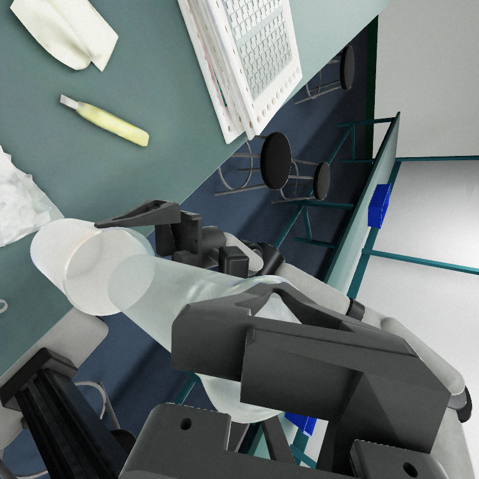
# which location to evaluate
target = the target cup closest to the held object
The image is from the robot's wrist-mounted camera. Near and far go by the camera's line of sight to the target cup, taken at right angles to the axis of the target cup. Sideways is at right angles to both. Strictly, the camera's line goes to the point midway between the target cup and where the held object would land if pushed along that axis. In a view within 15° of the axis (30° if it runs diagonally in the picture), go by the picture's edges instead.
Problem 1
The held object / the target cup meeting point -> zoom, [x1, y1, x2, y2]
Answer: [40, 160, 230, 350]
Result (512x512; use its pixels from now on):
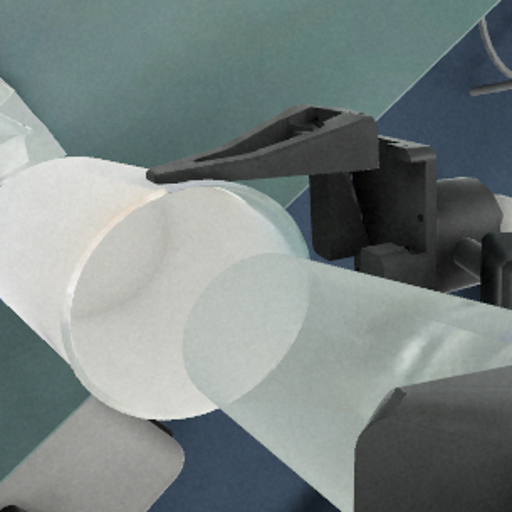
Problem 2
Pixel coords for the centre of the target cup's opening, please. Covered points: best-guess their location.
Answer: [206, 300]
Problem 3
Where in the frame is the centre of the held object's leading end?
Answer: [260, 328]
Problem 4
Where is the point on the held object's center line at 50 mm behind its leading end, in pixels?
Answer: [357, 375]
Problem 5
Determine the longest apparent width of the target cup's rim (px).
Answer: 255 px
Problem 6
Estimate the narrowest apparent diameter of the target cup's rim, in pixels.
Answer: 207 px
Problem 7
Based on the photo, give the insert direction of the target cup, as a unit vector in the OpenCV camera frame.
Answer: [-0.79, -0.17, 0.58]
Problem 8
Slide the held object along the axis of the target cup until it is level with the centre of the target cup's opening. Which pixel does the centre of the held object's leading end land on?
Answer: [213, 304]
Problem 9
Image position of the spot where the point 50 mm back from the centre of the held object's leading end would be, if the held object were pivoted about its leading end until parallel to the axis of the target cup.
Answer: [353, 375]
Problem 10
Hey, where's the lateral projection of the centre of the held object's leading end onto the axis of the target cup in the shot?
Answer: [253, 324]
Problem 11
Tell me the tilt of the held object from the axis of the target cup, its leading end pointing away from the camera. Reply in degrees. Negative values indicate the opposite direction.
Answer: -2
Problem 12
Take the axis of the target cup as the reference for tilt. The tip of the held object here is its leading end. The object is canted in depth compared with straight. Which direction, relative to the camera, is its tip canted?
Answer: Toward the camera
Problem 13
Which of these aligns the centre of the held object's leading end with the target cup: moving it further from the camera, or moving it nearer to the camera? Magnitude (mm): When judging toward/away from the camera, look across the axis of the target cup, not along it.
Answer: nearer, 3.5 mm
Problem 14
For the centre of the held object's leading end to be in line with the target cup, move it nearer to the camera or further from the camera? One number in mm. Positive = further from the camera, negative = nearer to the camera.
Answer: -3.5
